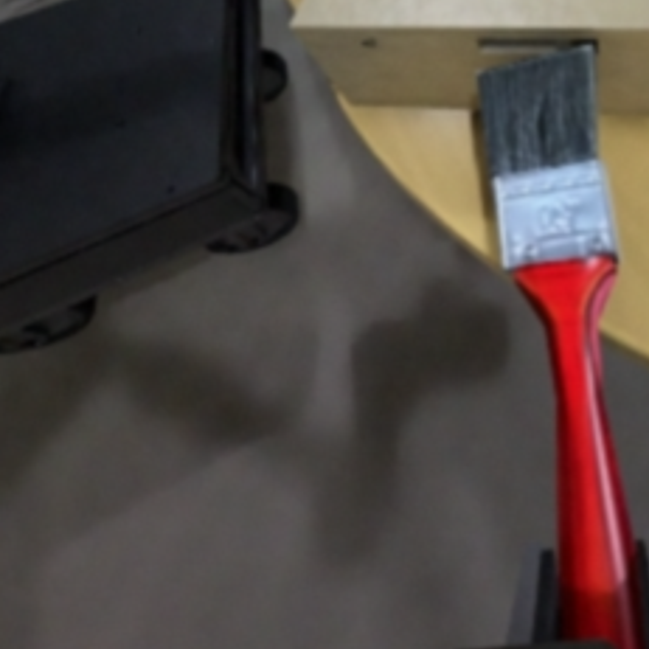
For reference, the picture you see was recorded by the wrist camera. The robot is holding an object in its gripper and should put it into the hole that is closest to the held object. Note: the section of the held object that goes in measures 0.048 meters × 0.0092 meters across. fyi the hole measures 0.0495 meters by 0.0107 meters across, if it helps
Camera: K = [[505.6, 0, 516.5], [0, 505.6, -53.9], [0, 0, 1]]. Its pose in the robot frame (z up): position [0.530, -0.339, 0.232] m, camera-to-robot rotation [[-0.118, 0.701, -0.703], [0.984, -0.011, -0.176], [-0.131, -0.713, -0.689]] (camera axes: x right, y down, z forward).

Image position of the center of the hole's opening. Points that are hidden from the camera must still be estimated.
(536, 46)
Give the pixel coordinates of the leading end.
(535, 61)
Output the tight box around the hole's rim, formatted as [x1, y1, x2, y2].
[475, 37, 598, 54]
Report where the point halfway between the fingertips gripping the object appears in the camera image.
(598, 573)
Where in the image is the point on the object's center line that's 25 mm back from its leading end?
(544, 124)
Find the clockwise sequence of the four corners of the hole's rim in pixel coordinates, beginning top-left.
(475, 37), (597, 39), (598, 54), (481, 52)
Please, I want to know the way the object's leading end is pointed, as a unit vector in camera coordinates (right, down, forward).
[-0.10, -0.79, 0.61]
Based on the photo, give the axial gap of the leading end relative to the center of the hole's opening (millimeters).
7.0 mm
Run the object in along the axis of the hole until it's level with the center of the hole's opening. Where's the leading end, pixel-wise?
(537, 47)
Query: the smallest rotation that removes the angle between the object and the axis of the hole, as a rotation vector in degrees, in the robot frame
[0, -9, -11]
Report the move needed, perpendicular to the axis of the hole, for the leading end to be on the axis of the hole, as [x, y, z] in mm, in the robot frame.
[0.0, -0.2, 0.8]
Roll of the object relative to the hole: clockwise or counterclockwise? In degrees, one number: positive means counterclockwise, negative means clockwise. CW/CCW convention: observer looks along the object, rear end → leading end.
9
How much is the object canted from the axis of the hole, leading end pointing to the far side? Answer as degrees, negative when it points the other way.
-7
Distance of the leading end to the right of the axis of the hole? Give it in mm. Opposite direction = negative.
0.3
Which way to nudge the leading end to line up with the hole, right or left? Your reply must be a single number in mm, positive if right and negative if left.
-0.3
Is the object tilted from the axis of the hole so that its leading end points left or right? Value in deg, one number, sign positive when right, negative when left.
-13
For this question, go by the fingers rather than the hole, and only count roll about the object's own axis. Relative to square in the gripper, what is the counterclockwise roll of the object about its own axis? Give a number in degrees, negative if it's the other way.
7
